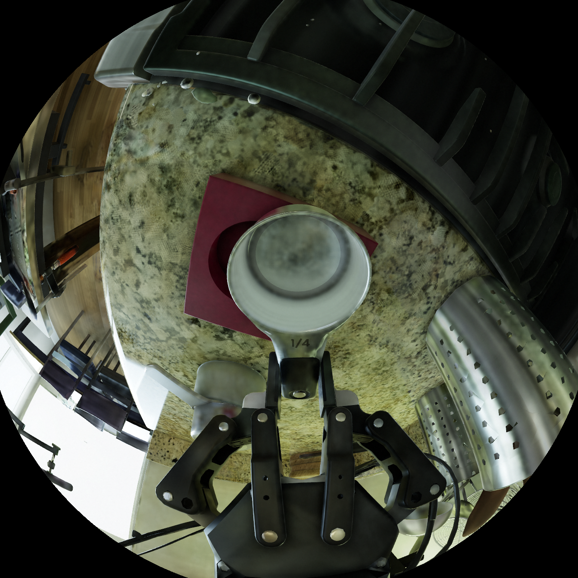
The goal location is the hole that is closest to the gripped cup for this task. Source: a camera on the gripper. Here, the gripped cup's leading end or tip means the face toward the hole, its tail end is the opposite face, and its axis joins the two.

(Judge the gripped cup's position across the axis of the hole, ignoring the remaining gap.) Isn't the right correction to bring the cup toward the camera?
No
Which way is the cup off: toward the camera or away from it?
Toward the camera, 16.3 mm.
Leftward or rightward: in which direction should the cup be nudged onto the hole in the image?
Leftward
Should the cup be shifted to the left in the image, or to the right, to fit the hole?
It should be shifted to the left.
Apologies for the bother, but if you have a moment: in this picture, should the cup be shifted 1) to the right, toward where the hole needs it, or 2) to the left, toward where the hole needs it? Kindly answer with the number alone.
2
